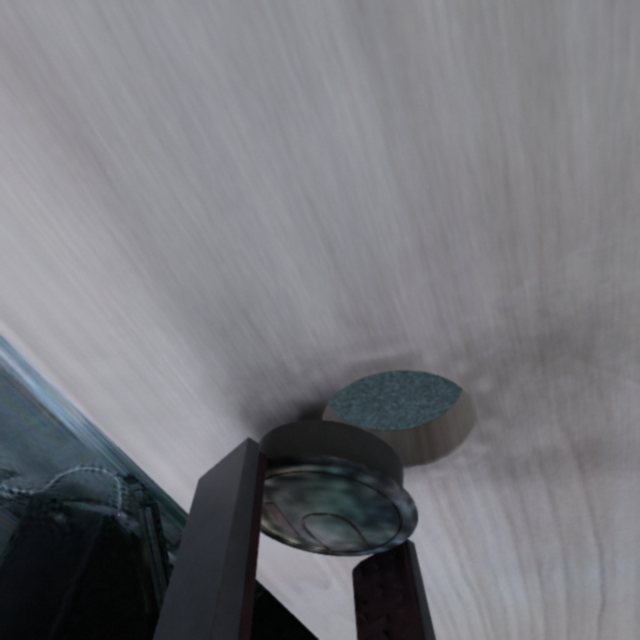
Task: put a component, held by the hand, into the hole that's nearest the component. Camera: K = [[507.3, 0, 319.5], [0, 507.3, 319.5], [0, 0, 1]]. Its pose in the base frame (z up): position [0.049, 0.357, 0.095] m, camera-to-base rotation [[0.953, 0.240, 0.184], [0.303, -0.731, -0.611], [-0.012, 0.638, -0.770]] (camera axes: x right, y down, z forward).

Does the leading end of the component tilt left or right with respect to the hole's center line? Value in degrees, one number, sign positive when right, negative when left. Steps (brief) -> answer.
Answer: Leading end at [328, 466]
10 mm back along its center line: [323, 498]
If it were straight, that would be at [328, 498]
The difference has a component of 5.0 px left
At about 3.68 px/mm, that's 5.0 / 3.68 = 1.4 mm
Its tail end leans asin(1.4 / 10) = 8° that way, so its leading end points right
So: +8
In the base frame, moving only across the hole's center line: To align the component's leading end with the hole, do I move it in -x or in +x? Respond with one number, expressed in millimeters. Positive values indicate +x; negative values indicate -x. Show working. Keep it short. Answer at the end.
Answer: Move right ≈ 20.8 mm, along [0.92, 0.39, 0.00]
Move away from the camera ≈ -3.8 mm, along [0.39, -0.92, 0.00]
x: 20.8 × 0.92 + -3.8 × 0.39 = 17.7 mm
So: +17.7
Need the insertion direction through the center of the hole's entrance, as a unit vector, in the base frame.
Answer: [0.00, 0.00, -1.00]
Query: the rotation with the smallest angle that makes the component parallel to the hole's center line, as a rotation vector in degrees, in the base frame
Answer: [-4, 7, 0]
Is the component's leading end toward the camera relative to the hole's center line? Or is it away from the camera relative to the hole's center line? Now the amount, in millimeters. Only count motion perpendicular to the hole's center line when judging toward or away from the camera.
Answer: away, 3.8 mm
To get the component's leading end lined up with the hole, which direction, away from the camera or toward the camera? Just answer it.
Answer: toward
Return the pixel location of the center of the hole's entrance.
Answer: [397, 425]
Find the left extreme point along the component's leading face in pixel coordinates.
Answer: [256, 461]
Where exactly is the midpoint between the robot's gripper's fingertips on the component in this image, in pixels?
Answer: [312, 516]
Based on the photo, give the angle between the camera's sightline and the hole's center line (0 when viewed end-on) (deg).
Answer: 52°
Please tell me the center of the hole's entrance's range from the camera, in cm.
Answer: 15.4 cm
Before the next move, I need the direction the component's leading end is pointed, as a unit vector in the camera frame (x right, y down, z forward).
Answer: [0.14, -0.65, 0.75]
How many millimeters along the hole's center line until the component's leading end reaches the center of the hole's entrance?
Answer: 10.4 mm
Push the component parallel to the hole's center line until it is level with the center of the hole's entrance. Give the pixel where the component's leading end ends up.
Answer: [328, 436]
